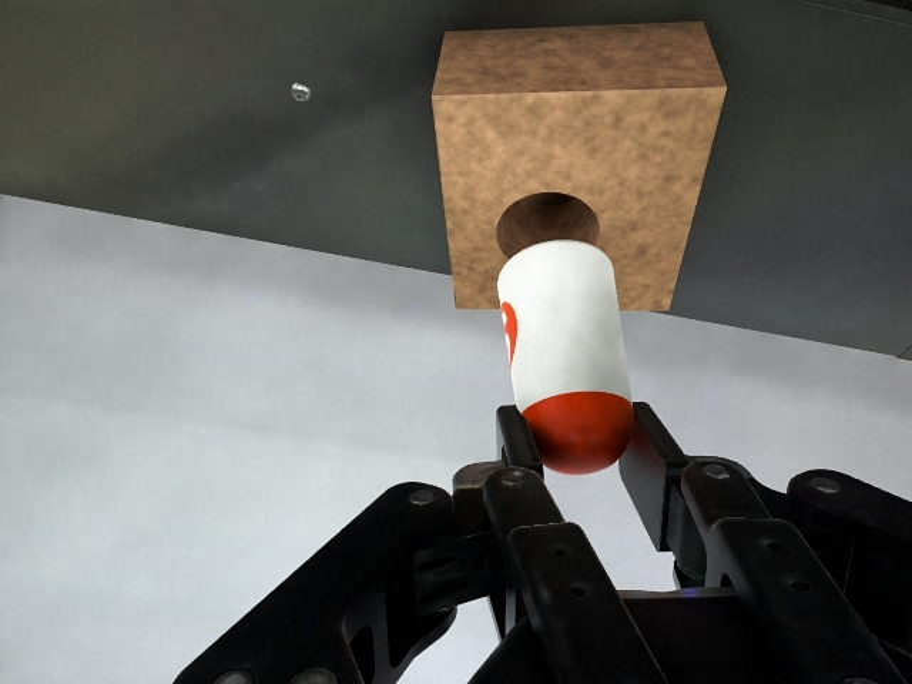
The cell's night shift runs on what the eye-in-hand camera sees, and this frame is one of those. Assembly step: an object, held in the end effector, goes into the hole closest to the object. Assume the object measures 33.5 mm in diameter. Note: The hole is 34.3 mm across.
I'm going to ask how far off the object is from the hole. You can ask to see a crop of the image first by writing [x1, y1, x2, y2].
[360, 70, 890, 600]
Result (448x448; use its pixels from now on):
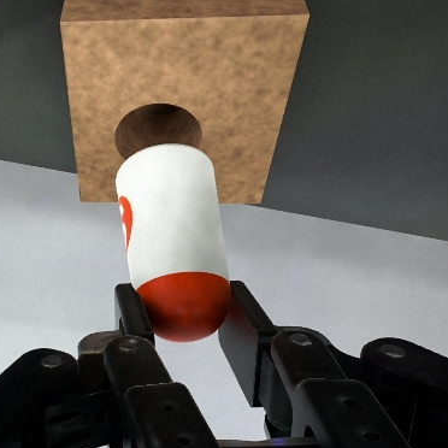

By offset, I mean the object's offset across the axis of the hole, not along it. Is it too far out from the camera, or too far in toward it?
Too far in toward the camera, 9.5 mm.

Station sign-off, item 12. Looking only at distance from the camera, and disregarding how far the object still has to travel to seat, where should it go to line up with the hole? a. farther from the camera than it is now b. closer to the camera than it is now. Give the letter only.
a

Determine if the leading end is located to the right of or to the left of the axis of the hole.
right

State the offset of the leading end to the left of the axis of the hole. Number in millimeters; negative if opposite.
-1.8

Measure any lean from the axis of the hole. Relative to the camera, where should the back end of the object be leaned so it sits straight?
Toward the camera

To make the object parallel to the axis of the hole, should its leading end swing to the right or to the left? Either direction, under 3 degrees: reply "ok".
right

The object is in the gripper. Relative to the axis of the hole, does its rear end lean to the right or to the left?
right
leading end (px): (163, 171)
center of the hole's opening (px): (157, 138)
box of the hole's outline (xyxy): [114, 103, 202, 170]
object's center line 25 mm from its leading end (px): (172, 232)
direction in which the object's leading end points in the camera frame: [-0.04, -0.85, 0.52]
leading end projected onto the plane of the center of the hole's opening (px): (162, 119)
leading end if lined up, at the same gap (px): (158, 190)
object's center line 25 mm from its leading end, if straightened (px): (164, 226)
